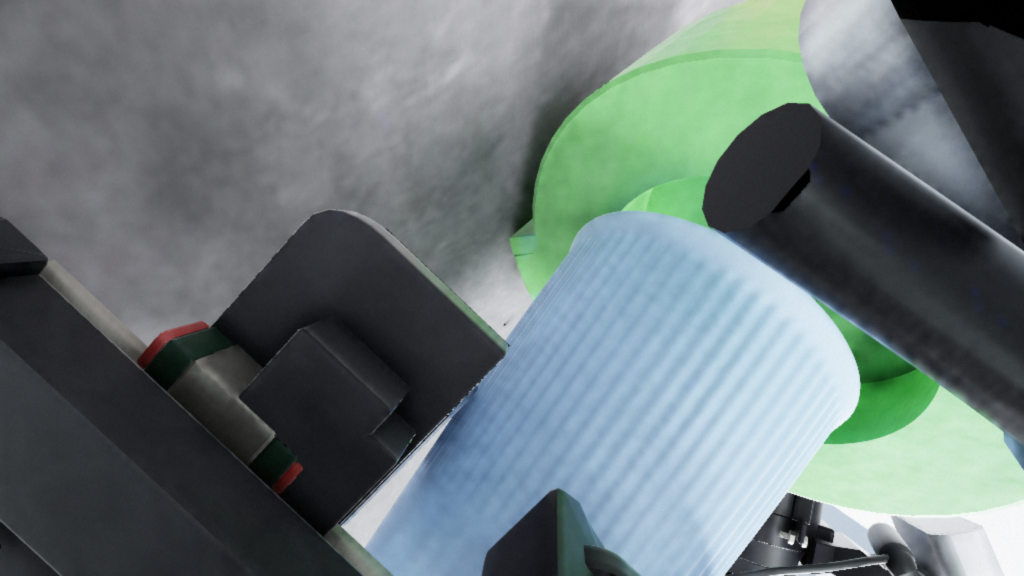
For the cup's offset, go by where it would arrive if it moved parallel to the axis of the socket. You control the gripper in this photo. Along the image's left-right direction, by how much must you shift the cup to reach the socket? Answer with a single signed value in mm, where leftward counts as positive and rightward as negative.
-8.9 mm
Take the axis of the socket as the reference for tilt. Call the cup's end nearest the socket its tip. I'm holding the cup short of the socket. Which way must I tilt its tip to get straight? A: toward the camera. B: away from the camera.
B
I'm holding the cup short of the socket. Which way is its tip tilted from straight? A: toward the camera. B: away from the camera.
A
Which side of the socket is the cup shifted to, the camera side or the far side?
The far side, 3.8 mm.
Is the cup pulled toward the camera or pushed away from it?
pushed
